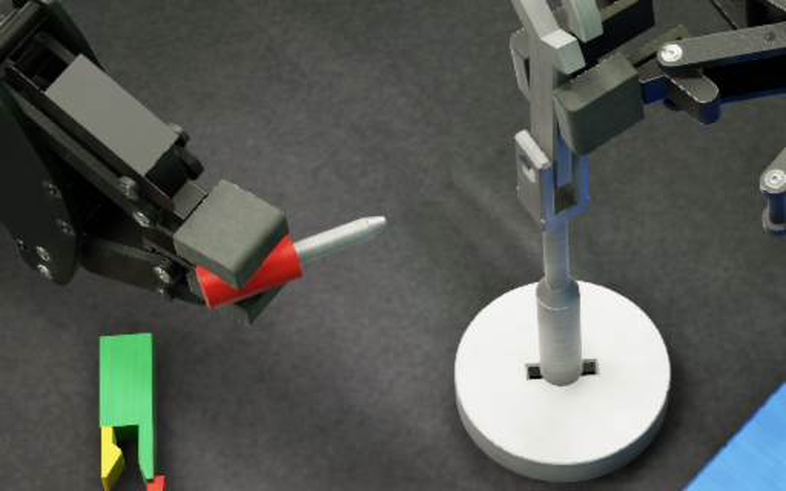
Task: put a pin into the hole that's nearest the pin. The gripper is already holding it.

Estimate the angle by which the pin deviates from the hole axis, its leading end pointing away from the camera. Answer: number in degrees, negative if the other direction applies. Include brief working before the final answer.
If it were straight, the pin would be seen about 78° from end-on
It's seen about 83° from end-on
Its rear end leans 83 - 78 = 5° away from the camera, so its leading end points towards the camera
=> -5

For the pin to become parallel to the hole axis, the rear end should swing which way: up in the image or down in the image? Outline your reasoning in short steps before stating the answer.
Leading end at [386, 221]
30 mm back along its center line: [260, 267]
If it were straight, that would be at [268, 281]
The difference has a component of 16.3 px up in the image
At about 4.5 px/mm, that's 16.3 / 4.5 = 3.6 mm
Its rear end leans asin(3.6 / 30) = 7° that way, so its leading end points down in the image
=> down

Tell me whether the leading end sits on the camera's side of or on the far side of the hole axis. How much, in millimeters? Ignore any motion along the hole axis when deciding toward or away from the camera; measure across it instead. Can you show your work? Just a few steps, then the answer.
Leading end at [386, 221], hole at [527, 168]
Gap along the axis ≈ 36.7 mm
Pushed straight in, it lands at [526, 149]
Its miss has a component of 7.7 px towards the camera
Scale that way ≈ 1.19 px/mm
Offset = 7.7 / 1.19 = 6.5 mm
=> camera's side, 6.5 mm
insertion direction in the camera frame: [0.87, -0.45, 0.21]
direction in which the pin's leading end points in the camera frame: [0.93, -0.34, 0.12]
